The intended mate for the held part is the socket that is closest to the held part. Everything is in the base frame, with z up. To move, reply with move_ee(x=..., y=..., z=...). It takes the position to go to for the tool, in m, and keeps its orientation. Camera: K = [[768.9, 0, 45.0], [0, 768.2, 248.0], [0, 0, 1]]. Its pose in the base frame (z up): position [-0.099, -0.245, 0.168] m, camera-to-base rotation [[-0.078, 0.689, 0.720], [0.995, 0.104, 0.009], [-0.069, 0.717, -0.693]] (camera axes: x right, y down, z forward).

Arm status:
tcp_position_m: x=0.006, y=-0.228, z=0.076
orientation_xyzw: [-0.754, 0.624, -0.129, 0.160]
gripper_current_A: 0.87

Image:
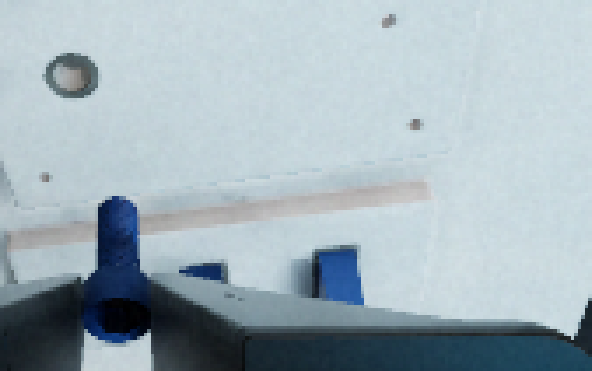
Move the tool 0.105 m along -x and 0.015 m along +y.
move_ee(x=-0.099, y=-0.213, z=0.076)
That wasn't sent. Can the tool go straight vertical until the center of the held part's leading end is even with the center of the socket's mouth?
move_ee(x=0.006, y=-0.228, z=0.036)
